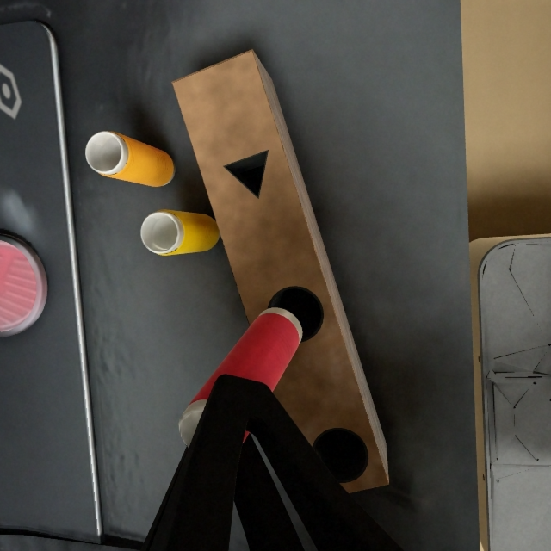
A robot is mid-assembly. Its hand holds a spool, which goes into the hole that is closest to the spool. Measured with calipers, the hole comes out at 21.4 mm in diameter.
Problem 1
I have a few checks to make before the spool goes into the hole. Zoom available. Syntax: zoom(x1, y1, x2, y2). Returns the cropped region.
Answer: zoom(210, 250, 360, 400)
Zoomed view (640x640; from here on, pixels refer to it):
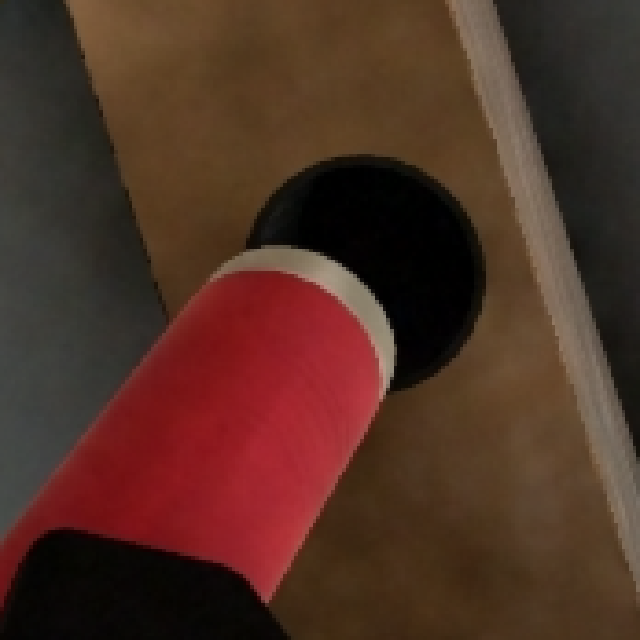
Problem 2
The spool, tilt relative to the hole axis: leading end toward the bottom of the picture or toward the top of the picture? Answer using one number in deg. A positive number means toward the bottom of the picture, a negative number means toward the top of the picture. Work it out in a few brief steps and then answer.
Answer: Leading end at (296, 336)
20 mm back along its center line: (210, 465)
If it were straight, that would be at (249, 385)
The difference has a component of 84.9 px toward the bottom of the picture
At about 13.4 px/mm, that's 84.9 / 13.4 = 6.3 mm
Its rear end leans asin(6.3 / 20) = 18° that way, so its leading end points toward the top of the picture
Answer: -18
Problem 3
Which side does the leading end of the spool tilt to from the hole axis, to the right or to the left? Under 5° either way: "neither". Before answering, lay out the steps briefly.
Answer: Leading end at (296, 336)
20 mm back along its center line: (210, 465)
If it were straight, that would be at (249, 385)
The difference has a component of 43.4 px to the left
At about 13.42 px/mm, that's 43.4 / 13.42 = 3.2 mm
Its rear end leans asin(3.2 / 20) = 9° that way, so its leading end points to the right
Answer: Right
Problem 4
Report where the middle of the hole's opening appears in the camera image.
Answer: (363, 275)
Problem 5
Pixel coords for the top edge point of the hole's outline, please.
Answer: (363, 165)
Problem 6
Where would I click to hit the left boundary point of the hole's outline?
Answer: (253, 272)
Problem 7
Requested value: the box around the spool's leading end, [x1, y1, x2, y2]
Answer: [200, 243, 396, 426]
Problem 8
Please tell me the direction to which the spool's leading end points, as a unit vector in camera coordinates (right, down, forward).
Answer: [0.32, -0.39, 0.86]
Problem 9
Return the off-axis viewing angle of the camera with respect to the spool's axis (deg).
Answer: 35°
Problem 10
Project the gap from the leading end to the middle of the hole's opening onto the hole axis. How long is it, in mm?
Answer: Hard to tell from nearly end-on: about 18 to 41 mm. A side view would settle it.
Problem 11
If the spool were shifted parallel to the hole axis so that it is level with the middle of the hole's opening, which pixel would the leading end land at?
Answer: (357, 272)
